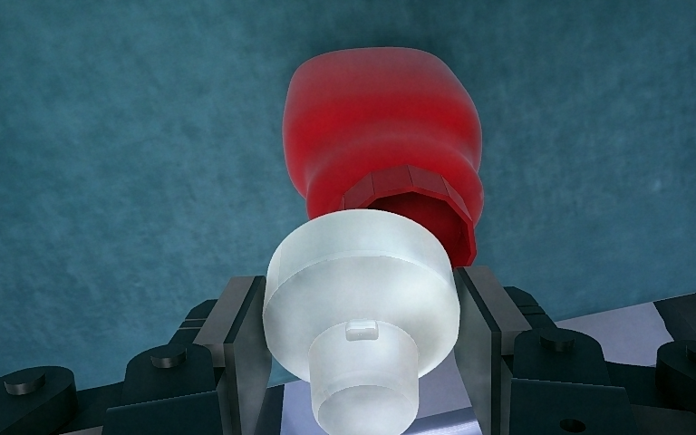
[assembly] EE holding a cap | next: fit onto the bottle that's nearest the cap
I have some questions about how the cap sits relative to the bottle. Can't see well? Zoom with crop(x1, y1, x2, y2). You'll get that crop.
crop(140, 15, 560, 435)
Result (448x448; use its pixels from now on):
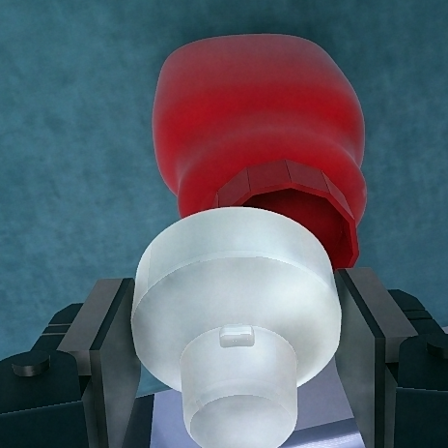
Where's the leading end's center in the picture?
[234, 284]
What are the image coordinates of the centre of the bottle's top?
[283, 252]
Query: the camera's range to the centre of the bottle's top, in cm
15.8 cm
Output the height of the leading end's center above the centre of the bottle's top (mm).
15 mm
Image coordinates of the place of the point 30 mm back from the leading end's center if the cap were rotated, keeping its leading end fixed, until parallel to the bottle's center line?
[242, 380]
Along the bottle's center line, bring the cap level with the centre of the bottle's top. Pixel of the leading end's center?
[231, 248]
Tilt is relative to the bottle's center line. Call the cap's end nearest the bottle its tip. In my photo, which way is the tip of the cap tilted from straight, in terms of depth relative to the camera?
Toward the camera
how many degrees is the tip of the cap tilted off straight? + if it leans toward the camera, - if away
+9°
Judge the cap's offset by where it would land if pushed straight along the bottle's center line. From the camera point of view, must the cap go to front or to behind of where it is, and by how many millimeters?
To behind, 3 mm
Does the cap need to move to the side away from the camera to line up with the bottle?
Yes
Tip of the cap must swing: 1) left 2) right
1
